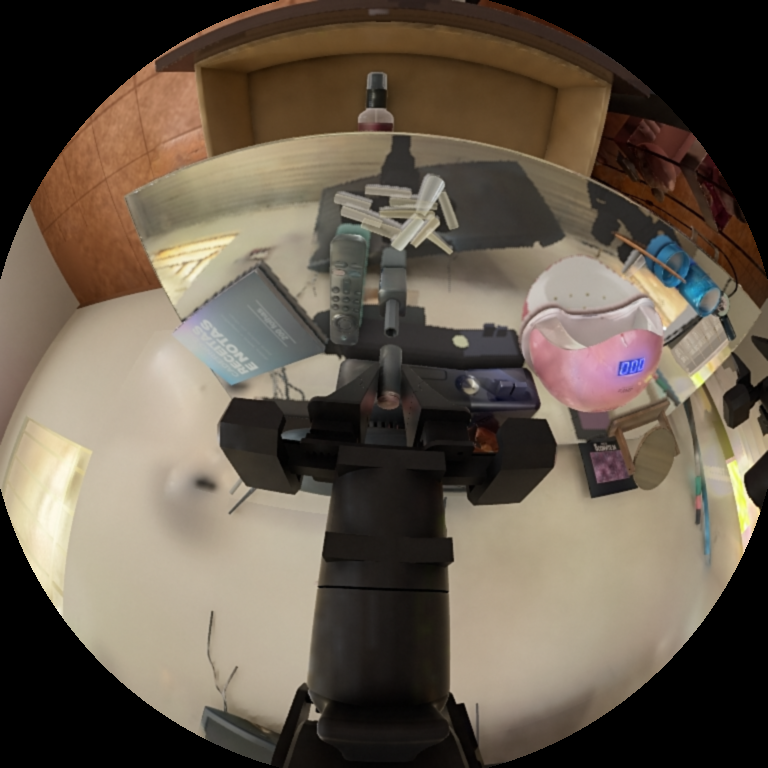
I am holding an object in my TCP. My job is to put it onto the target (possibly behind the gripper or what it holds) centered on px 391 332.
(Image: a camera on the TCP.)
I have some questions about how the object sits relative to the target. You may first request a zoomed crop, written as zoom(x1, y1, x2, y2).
zoom(350, 320, 450, 420)
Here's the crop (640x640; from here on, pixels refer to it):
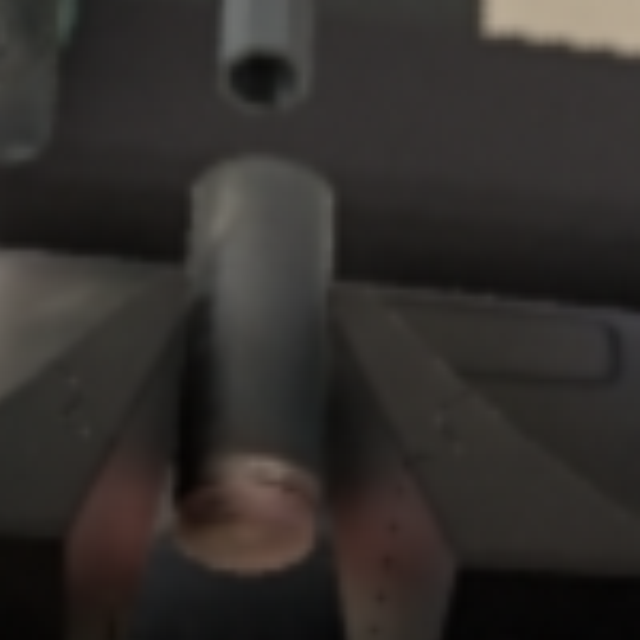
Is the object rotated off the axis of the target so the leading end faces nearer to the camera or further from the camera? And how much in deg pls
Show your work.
If it were straight, the object would be seen about 47° from end-on
It's seen about 54° from end-on
Its rear end leans 54 - 47 = 7° further from the camera, so its leading end points nearer to the camera
Answer: 7 degrees nearer
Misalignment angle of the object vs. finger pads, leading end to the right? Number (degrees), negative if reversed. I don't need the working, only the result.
0
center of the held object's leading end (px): [263, 198]
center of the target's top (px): [264, 80]
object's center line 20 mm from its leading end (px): [255, 335]
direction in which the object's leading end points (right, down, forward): [0.06, -0.87, 0.49]
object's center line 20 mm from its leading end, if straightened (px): [257, 323]
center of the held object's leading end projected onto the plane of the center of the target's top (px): [268, 71]
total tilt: 7 degrees
